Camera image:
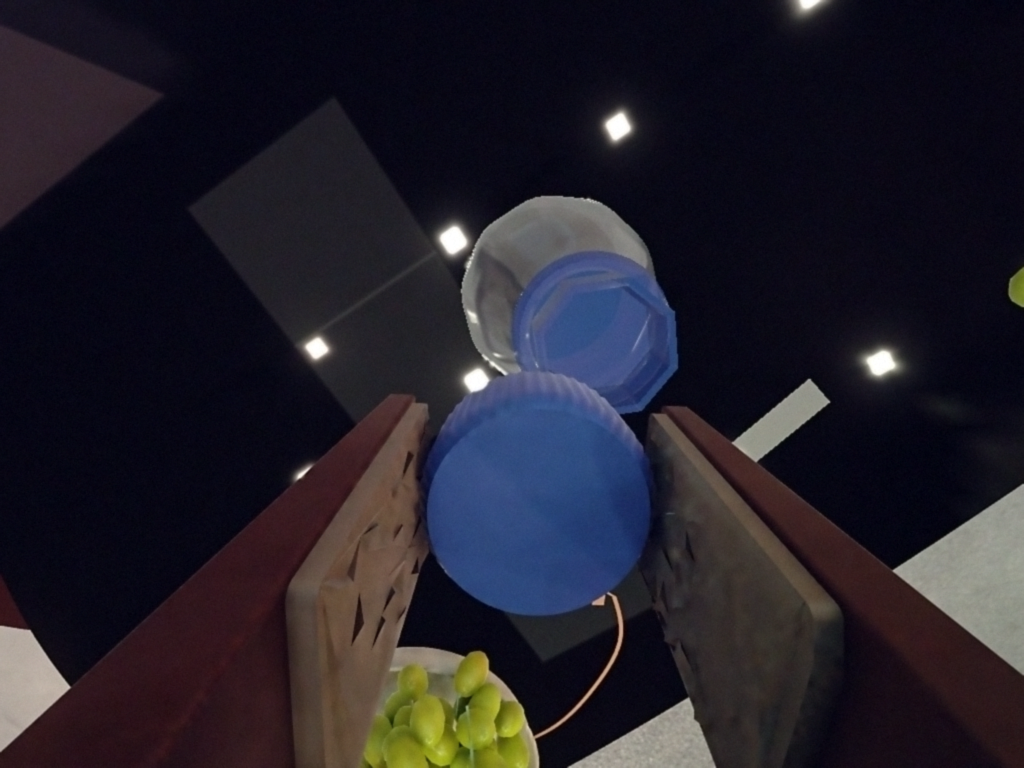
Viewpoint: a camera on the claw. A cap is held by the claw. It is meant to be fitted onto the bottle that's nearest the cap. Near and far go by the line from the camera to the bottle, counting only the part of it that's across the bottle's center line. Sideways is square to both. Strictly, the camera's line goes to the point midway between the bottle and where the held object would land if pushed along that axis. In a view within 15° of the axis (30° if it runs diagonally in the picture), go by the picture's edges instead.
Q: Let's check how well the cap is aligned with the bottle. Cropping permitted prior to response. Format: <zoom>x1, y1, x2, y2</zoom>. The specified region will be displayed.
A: <zoom>190, 120, 730, 660</zoom>
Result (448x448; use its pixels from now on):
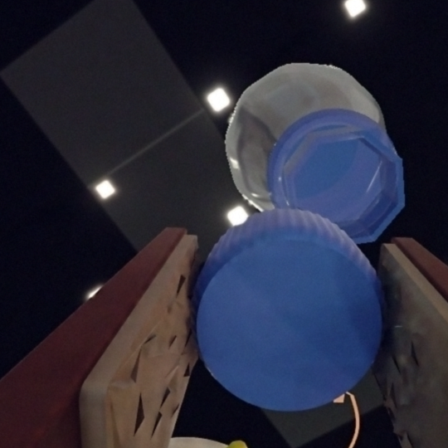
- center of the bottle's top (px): (346, 191)
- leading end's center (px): (284, 288)
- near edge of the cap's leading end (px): (252, 213)
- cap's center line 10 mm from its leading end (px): (287, 311)
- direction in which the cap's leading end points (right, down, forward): [0.00, -0.20, 0.98]
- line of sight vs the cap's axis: 21.8°
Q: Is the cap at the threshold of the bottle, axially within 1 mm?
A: no
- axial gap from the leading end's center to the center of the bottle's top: 12 mm
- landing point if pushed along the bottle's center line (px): (281, 263)
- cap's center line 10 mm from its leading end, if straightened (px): (287, 316)
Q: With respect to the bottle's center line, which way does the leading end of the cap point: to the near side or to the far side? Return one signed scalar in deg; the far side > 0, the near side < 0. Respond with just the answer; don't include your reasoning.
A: 4.7
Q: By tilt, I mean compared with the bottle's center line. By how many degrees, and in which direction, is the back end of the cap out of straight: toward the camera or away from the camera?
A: 4.7°, toward the camera
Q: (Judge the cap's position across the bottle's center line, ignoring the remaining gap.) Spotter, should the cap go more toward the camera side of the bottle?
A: Yes
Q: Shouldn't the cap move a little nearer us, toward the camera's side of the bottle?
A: Yes
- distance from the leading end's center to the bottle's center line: 20 mm
